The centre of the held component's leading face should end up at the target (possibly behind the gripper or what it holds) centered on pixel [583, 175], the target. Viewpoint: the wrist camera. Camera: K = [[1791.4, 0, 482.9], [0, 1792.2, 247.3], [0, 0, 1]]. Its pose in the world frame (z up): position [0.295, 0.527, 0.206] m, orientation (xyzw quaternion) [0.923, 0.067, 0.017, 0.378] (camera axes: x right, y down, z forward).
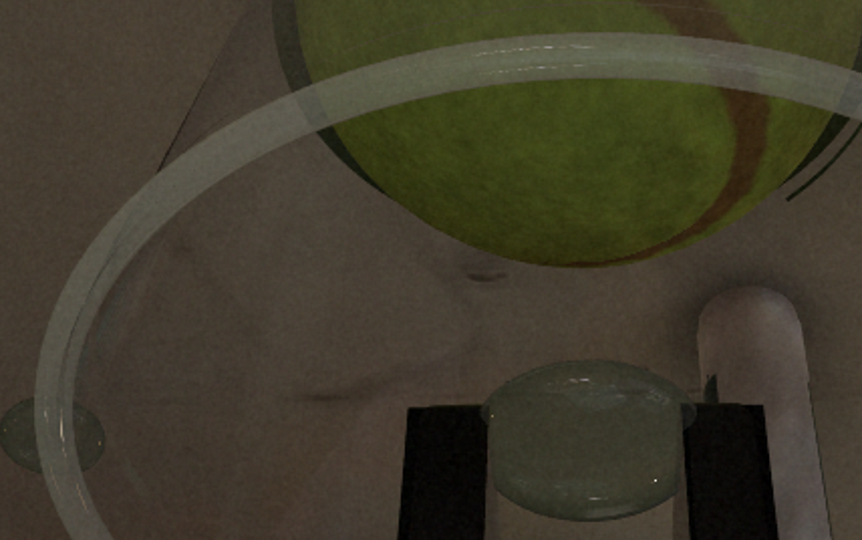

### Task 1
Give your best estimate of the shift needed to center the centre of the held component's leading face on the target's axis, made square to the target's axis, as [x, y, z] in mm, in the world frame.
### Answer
[0.0, 1.6, 0.0]
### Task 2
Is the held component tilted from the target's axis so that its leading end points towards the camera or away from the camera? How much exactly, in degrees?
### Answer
5 degrees towards
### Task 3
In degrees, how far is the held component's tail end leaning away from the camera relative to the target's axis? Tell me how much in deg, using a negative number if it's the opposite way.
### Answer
5
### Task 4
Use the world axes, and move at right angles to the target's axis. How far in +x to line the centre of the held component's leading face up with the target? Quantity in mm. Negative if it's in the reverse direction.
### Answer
0.0
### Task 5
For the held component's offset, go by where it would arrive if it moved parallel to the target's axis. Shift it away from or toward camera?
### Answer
Toward
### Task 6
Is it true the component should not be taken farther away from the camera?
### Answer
Yes
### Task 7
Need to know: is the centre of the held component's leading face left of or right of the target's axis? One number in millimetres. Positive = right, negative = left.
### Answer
-0.3
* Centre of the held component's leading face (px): (587, 414)
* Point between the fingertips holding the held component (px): (588, 476)
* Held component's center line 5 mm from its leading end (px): (588, 461)
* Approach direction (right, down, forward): [0.02, -0.70, 0.71]
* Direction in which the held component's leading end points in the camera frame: [0.02, -0.76, 0.65]
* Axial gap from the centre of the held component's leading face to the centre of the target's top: 30.4 mm
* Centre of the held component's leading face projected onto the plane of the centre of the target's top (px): (581, 186)
